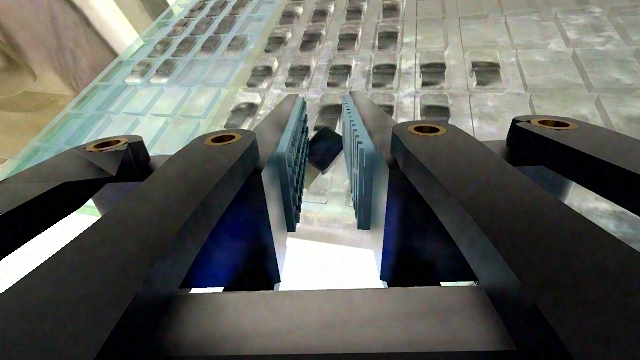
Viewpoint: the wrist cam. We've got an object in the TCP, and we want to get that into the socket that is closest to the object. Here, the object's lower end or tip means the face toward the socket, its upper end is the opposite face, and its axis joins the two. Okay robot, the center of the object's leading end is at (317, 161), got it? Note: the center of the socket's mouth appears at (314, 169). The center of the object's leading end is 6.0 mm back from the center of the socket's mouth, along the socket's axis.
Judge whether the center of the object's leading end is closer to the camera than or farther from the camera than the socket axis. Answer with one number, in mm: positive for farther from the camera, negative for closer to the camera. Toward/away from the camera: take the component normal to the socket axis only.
-0.6

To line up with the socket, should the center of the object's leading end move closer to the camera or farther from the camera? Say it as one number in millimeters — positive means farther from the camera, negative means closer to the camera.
0.6

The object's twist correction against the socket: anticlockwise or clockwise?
The twist correction is anticlockwise.

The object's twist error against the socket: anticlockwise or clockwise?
The twist error is clockwise.

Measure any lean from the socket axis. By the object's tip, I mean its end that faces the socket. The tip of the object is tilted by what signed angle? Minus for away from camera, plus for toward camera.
-15°

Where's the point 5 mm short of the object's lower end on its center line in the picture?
(316, 157)

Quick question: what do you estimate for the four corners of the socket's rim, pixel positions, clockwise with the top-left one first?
(303, 141), (340, 143), (327, 203), (285, 198)

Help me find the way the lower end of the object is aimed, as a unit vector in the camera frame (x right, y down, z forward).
[0.06, 0.32, 0.95]

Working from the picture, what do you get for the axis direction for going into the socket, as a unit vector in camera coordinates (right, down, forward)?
[0.16, 0.54, 0.83]

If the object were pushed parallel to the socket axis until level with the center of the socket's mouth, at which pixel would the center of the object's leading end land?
(319, 169)

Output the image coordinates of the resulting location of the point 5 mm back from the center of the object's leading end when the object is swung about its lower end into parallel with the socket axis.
(315, 154)

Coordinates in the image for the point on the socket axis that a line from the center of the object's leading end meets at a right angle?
(311, 162)
